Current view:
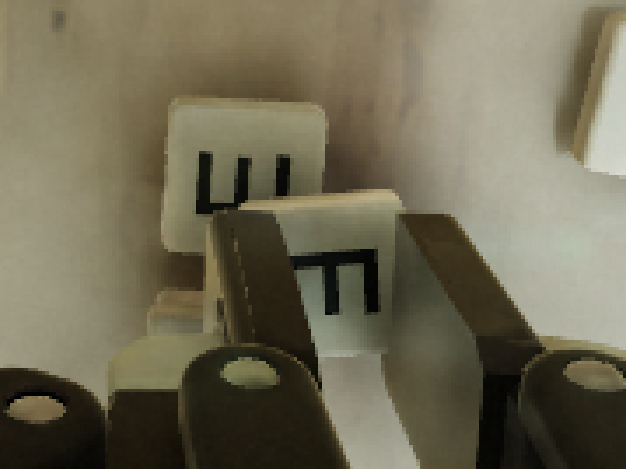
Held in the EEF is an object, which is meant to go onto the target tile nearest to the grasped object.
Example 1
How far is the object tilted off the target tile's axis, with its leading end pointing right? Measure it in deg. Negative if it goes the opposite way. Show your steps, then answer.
Leading end at [320, 269]
10 mm back along its center line: [335, 304]
If it were straight, that would be at [332, 301]
The difference has a component of 2.3 px right
At about 9.01 px/mm, that's 2.3 / 9.01 = 0.3 mm
Its tail end leans asin(0.3 / 10) = 2° that way, so its leading end points left
So: -2
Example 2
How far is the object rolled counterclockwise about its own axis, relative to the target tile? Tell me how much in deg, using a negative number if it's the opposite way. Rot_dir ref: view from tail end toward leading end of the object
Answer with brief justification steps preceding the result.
Across its leading end, its midline runs from [240, 276] to [400, 262]
Matched to the target tile, that would run from [240, 265] to [400, 273]
So it's rolled about 8° counterclockwise
So: +8
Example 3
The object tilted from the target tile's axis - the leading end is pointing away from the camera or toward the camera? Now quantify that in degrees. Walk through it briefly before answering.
If it were straight, the object would be seen about 22° from end-on
It's seen about 24° from end-on
Its tail end leans 24 - 22 = 2° away from the camera, so its leading end points toward the camera
So: 2° toward
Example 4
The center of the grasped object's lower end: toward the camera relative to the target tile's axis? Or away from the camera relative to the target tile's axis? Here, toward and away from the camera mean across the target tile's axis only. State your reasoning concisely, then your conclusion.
Leading end at [320, 269], target tile at [244, 183]
Gap along the axis ≈ 4.7 mm
Pushed straight on, it lands at [315, 256]
Its miss has a component of 90.2 px away from the camera
Scale that way ≈ 7.93 px/mm
Offset = 90.2 / 7.93 = 11.4 mm
So: away
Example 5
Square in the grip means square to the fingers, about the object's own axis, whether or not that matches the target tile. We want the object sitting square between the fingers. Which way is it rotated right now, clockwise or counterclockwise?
Right now it's rotated counterclockwise, by 7°.
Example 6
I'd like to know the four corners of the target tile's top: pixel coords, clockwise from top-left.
[170, 102], [330, 111], [317, 263], [161, 254]
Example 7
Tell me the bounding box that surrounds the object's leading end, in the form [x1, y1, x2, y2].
[234, 186, 404, 351]
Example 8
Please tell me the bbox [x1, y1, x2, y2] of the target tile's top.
[161, 102, 330, 263]
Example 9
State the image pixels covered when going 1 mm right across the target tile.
8.3
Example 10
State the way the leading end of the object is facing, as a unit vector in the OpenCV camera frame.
[0.00, -0.19, 0.98]
